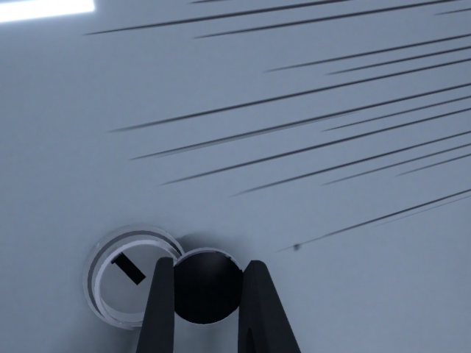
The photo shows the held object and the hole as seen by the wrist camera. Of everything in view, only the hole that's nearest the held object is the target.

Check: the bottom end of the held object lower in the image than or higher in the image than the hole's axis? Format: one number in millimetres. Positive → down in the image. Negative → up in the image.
-3.6
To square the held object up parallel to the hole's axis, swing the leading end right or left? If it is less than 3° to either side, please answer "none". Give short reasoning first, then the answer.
Leading end at (204, 283)
10 mm back along its center line: (209, 300)
If it were straight, that would be at (218, 298)
The difference has a component of 8.6 px left
At about 4.04 px/mm, that's 8.6 / 4.04 = 2.1 mm
Its tail end leans asin(2.1 / 10) = 12° that way, so its leading end points right
Final answer: Left
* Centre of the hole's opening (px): (142, 285)
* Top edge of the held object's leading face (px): (204, 246)
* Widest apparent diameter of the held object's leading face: 79 px
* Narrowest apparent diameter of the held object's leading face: 72 px
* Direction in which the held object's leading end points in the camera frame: [-0.17, -0.21, 0.96]
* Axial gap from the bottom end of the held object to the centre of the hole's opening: 13.6 mm
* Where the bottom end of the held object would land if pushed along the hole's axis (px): (188, 266)
